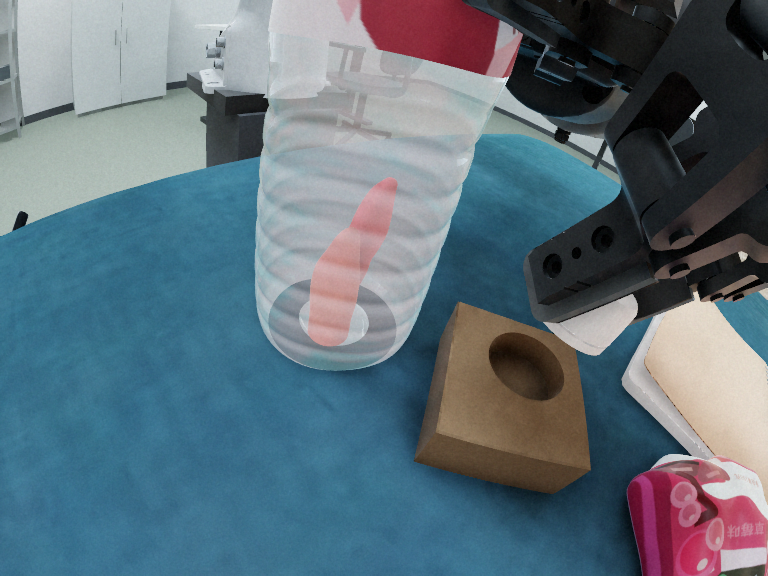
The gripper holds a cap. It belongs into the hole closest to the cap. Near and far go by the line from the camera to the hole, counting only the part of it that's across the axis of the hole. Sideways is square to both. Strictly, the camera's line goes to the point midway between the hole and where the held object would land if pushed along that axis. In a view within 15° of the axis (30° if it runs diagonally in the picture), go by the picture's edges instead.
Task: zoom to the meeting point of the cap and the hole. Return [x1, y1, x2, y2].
[430, 240, 620, 430]
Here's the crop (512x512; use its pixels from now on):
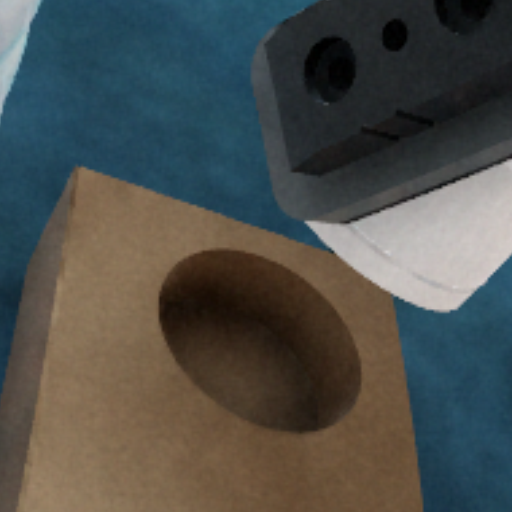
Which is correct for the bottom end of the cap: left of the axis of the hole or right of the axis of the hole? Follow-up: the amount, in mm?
Right, 1.7 mm
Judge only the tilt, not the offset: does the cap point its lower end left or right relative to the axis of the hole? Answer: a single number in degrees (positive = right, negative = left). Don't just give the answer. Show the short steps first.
Lower end at [367, 218]
10 mm back along its center line: [417, 160]
If it were straight, that would be at [408, 159]
The difference has a component of 8.6 px right
At about 8.12 px/mm, that's 8.6 / 8.12 = 1.1 mm
Its upper end leans asin(1.1 / 10) = 6° that way, so its lower end points left
So: -6
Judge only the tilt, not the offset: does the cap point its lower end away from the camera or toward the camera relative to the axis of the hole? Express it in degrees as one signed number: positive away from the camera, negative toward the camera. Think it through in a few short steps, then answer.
Lower end at [367, 218]
10 mm back along its center line: [417, 160]
If it were straight, that would be at [408, 159]
The difference has a component of 6.1 px away from the camera
At about 3.76 px/mm, that's 6.1 / 3.76 = 1.6 mm
Its upper end leans asin(1.6 / 10) = 9° that way, so its lower end points toward the camera
So: -9
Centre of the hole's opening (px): [263, 336]
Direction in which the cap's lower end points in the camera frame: [-0.39, 0.72, 0.57]
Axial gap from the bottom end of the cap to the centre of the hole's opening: 26.6 mm
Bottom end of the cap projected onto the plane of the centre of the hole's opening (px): [269, 348]
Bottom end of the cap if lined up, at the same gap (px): [359, 205]
